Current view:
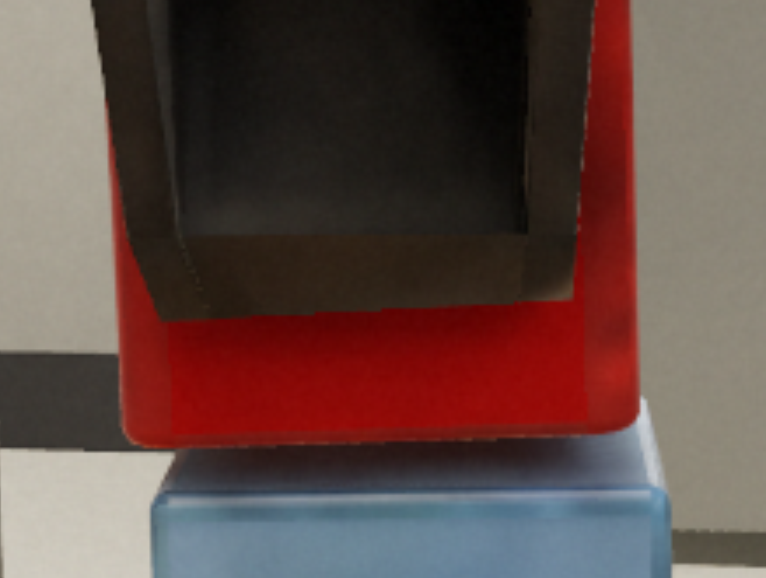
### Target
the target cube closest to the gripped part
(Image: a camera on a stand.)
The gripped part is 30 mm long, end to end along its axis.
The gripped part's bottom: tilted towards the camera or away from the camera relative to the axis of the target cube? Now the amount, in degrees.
1° away
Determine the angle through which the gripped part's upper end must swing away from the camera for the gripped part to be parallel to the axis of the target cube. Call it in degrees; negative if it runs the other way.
+1
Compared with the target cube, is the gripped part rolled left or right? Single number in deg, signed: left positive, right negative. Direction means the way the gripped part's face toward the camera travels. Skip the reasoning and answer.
-1
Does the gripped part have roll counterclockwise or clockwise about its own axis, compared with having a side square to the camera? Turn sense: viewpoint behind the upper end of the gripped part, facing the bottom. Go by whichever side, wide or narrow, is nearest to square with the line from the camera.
Clockwise
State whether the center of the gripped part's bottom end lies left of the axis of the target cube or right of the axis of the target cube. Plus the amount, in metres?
0.0017 m left
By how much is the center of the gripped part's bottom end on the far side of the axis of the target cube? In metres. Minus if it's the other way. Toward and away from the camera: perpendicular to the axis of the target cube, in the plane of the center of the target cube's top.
+0.0019
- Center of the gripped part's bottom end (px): (386, 388)
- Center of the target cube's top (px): (416, 439)
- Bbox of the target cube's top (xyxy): [143, 389, 673, 496]
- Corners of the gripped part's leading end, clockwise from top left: (164, 346), (620, 332), (643, 437), (117, 453)
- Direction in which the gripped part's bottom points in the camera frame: [0.03, 0.98, 0.19]
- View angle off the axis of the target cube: 78°
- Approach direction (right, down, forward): [0.02, 0.99, 0.16]
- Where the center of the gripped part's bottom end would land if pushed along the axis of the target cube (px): (387, 433)
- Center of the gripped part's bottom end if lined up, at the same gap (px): (415, 394)
